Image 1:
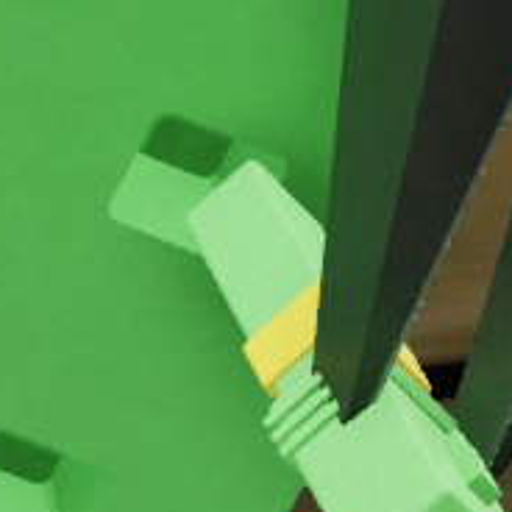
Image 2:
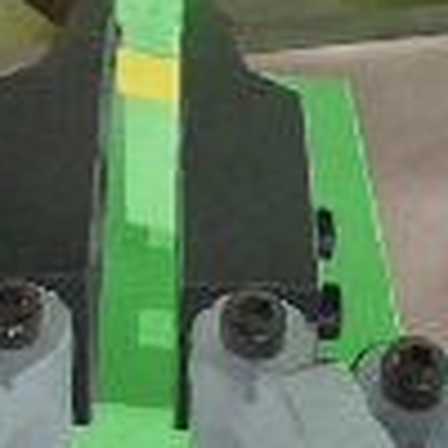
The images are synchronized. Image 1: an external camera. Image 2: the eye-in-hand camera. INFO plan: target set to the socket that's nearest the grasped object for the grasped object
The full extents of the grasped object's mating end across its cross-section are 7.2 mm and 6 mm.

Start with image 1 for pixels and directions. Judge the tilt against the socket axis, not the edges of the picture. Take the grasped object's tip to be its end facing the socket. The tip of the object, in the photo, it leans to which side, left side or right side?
left
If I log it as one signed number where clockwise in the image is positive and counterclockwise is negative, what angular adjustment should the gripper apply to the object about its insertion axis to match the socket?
-23.2°
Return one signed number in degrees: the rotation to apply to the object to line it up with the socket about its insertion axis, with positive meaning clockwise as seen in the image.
-23.2
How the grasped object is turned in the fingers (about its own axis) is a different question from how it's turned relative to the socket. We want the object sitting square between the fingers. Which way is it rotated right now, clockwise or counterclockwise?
Right now it's rotated clockwise, by 25.0°.
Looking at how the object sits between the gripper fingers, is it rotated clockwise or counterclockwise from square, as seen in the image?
Clockwise
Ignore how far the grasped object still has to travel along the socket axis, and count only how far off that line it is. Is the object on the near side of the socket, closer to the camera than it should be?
No
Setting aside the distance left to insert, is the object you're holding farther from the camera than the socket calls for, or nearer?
Farther
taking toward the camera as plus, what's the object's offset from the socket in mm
-2.0 mm
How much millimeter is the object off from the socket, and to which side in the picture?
2.6 mm to the right
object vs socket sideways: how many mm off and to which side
2.6 mm, right
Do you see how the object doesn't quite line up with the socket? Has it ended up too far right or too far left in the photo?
It's ended up too far right.
